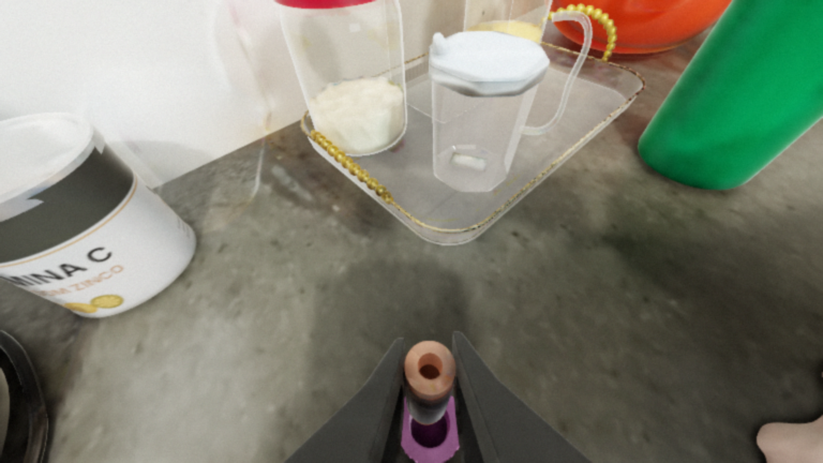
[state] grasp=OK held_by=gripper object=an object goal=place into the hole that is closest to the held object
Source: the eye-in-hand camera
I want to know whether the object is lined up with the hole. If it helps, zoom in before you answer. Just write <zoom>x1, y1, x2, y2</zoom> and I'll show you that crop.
<zoom>340, 323, 480, 463</zoom>
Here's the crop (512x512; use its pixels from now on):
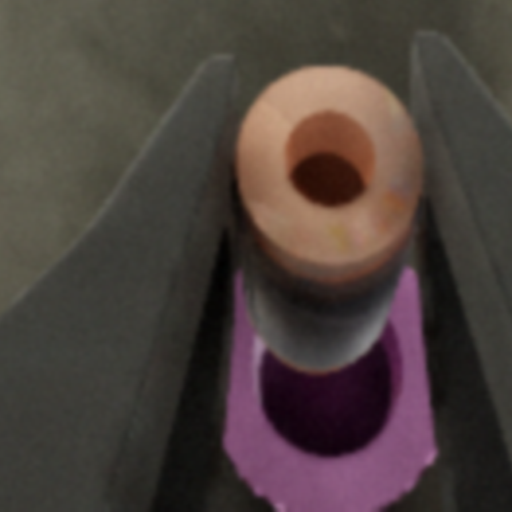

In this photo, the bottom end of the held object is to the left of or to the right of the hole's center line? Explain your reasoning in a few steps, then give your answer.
Lower end at [315, 297], hole at [327, 364]
Gap along the axis ≈ 11.2 mm
Pushed straight in, it lands at [315, 310]
Its miss has a component of 10.5 px to the left
Scale that way ≈ 7.45 px/mm
Offset = 10.5 / 7.45 = 1.4 mm
Answer: left

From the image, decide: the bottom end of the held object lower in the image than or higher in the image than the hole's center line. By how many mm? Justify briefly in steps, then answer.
Lower end at [315, 297], hole at [327, 364]
Gap along the axis ≈ 11.2 mm
Pushed straight in, it lands at [315, 310]
Its miss has a component of 54.0 px toward the top of the picture
Scale that way ≈ 8.72 px/mm
Offset = 54.0 / 8.72 = 6.2 mm
Answer: higher, 6.2 mm

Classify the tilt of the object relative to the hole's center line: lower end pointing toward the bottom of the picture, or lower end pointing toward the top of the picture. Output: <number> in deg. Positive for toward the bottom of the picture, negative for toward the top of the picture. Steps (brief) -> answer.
Lower end at [315, 297]
50 mm back along its center line: [327, 183]
If it were straight, that would be at [317, 214]
The difference has a component of 31.6 px toward the top of the picture
At about 11.88 px/mm, that's 31.6 / 11.88 = 2.7 mm
Its top leans asin(2.7 / 50) = 3° that way, so its lower end points toward the bottom of the picture
Answer: 3
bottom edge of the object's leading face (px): [317, 374]
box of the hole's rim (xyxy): [252, 279, 402, 457]
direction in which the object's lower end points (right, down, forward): [0.02, 0.66, 0.75]
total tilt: 3°
